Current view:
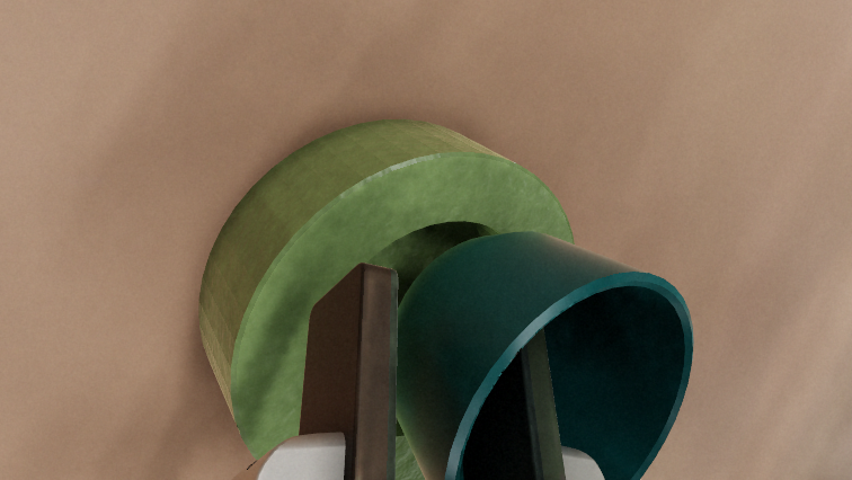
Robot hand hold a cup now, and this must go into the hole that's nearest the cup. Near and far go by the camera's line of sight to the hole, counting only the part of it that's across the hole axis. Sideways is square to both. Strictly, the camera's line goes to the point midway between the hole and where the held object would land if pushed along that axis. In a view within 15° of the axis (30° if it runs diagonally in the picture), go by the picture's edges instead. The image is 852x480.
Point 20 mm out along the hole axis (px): (475, 372)
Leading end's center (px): (472, 317)
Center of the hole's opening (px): (434, 331)
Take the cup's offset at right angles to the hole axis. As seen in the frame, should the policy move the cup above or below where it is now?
Below
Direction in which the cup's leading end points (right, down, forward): [-0.62, -0.29, 0.73]
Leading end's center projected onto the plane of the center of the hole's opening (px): (457, 303)
